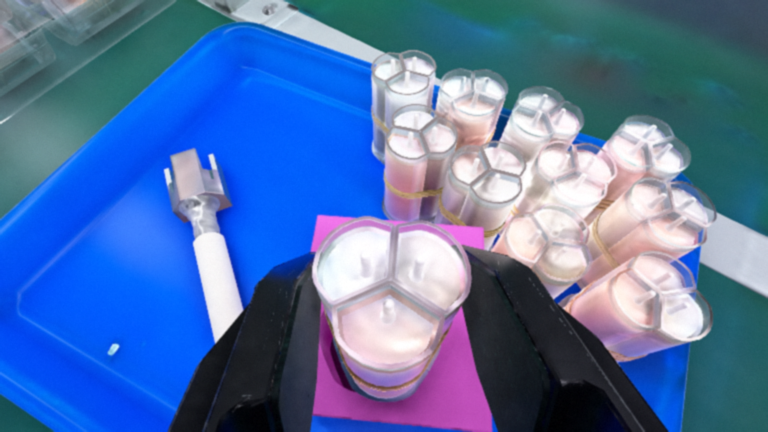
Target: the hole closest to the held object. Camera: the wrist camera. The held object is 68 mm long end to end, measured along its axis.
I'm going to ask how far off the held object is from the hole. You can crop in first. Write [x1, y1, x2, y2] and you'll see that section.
[270, 192, 510, 432]
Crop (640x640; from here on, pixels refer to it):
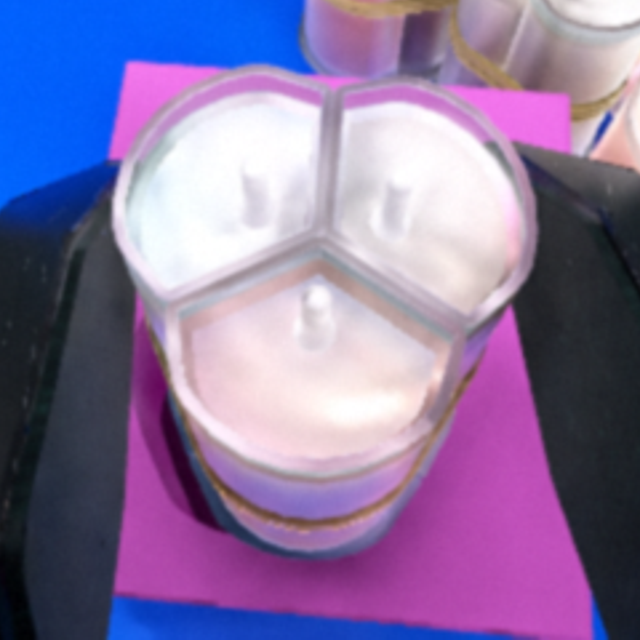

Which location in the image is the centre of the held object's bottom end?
[310, 401]

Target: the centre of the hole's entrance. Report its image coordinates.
[265, 380]

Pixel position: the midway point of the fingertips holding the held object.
[312, 169]

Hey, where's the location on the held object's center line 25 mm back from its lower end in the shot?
[313, 354]

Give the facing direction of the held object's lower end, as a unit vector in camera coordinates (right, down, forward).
[-0.01, 0.50, 0.87]

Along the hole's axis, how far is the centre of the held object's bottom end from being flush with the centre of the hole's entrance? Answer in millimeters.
Hard to tell when looking along the axis: about 0 to 14 mm. A look from the side would settle it.

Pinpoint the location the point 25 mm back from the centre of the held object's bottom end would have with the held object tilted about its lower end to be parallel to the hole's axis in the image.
[311, 359]

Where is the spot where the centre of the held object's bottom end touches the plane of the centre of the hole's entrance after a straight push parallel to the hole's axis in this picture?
[310, 403]

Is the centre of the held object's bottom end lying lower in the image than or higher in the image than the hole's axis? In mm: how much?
3.0 mm lower

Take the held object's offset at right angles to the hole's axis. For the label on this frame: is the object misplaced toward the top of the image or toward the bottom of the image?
Bottom

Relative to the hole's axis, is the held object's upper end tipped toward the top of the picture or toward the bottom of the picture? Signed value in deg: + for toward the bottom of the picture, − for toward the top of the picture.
-1

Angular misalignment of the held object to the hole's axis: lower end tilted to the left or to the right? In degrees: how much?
1° left

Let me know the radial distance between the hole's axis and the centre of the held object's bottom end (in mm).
6.8
